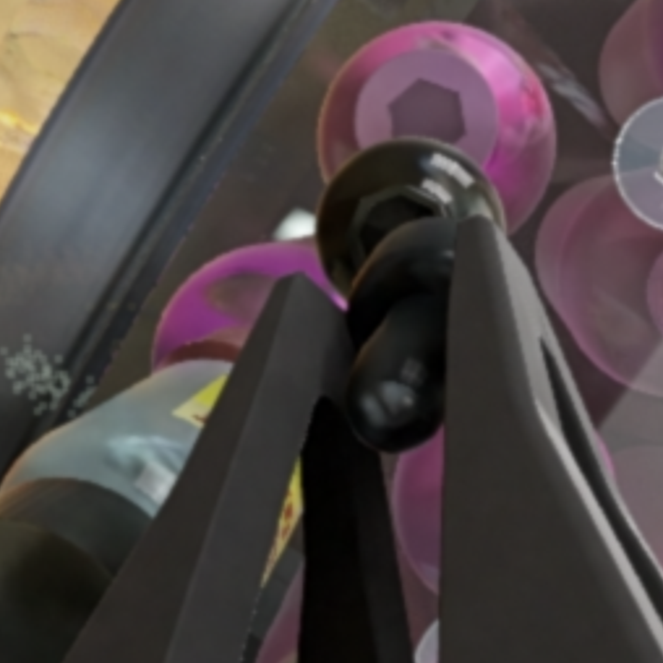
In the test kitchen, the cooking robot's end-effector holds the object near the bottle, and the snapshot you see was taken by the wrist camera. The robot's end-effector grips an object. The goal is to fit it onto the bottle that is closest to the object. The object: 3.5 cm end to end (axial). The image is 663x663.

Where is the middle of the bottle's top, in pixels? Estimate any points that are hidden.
(398, 238)
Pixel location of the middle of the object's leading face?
(445, 290)
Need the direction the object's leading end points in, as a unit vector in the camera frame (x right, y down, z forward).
[0.17, -0.44, 0.88]
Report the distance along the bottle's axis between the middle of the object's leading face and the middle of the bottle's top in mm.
Can't tell exactly from nearly end-on: probably 20 to 36 mm. A side view would help.
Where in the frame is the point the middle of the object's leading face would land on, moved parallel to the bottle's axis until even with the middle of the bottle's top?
(449, 276)
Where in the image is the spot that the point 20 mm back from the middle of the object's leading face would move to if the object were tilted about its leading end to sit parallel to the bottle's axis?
(440, 306)
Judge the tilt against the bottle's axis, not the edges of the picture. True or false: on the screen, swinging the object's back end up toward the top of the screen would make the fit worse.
False
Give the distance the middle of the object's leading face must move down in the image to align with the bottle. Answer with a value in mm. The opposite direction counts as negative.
-6.0
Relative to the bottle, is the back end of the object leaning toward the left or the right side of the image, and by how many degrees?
Toward the left side, 9 degrees
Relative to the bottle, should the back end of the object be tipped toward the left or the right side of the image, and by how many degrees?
Toward the right side, 9 degrees
